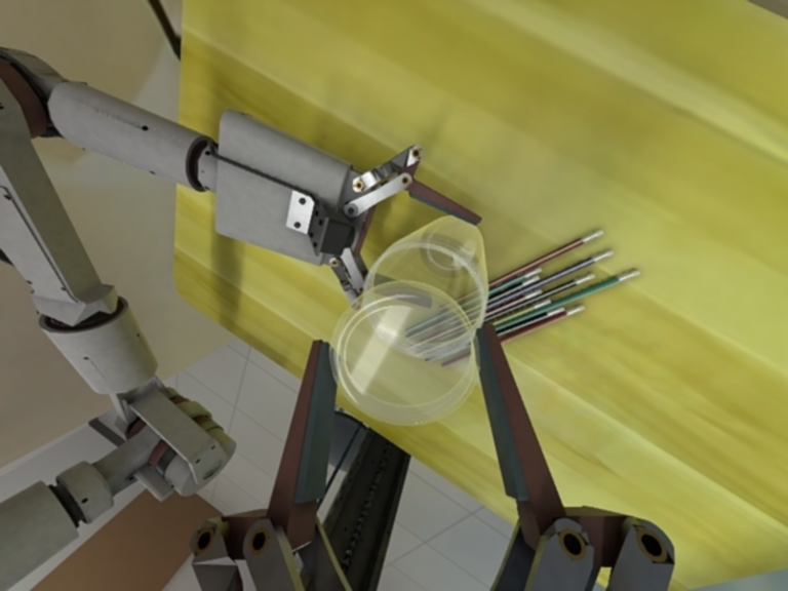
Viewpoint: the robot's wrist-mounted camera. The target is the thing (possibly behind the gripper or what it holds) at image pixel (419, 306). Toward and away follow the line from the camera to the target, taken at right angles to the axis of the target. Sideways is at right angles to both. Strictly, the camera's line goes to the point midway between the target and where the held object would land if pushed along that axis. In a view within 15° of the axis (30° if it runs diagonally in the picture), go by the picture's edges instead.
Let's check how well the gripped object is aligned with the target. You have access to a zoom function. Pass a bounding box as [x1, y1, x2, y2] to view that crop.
[290, 200, 550, 460]
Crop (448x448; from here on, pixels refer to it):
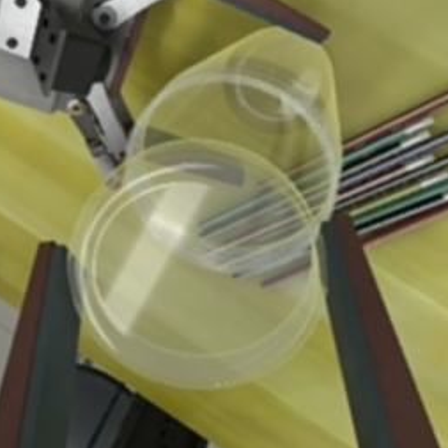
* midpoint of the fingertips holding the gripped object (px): (191, 219)
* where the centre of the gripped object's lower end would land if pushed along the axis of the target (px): (206, 236)
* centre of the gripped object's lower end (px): (196, 255)
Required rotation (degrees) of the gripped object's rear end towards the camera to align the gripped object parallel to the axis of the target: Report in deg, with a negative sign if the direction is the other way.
-12.0
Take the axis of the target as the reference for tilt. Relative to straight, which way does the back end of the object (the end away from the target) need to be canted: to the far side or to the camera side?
Far side
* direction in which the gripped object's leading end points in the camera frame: [0.10, -0.23, 0.97]
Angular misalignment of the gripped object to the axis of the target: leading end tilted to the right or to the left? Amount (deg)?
7.5° left
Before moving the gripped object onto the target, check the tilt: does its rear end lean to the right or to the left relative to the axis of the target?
right
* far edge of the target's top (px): (183, 261)
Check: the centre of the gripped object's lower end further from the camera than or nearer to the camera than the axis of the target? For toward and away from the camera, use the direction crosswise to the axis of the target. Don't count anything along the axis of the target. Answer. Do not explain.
further
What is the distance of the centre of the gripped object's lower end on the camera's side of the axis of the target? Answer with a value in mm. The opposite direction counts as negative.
-19.9
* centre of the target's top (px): (222, 183)
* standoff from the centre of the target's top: 11.7 mm
